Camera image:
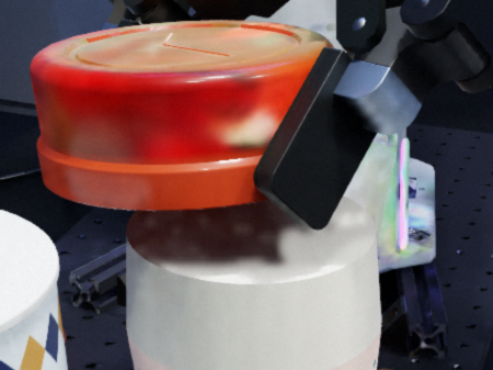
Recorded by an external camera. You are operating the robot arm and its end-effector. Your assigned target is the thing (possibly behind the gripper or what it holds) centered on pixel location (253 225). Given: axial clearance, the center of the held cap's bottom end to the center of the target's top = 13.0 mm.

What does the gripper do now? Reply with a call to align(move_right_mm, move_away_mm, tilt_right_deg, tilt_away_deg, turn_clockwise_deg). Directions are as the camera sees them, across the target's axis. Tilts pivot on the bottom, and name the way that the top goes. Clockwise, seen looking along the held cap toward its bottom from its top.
align(12.1, -10.0, 3, -7, 0)
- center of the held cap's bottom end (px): (202, 164)
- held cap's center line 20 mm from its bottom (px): (192, 86)
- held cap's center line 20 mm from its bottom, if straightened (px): (197, 89)
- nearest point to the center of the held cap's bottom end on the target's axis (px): (252, 179)
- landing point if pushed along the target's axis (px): (204, 210)
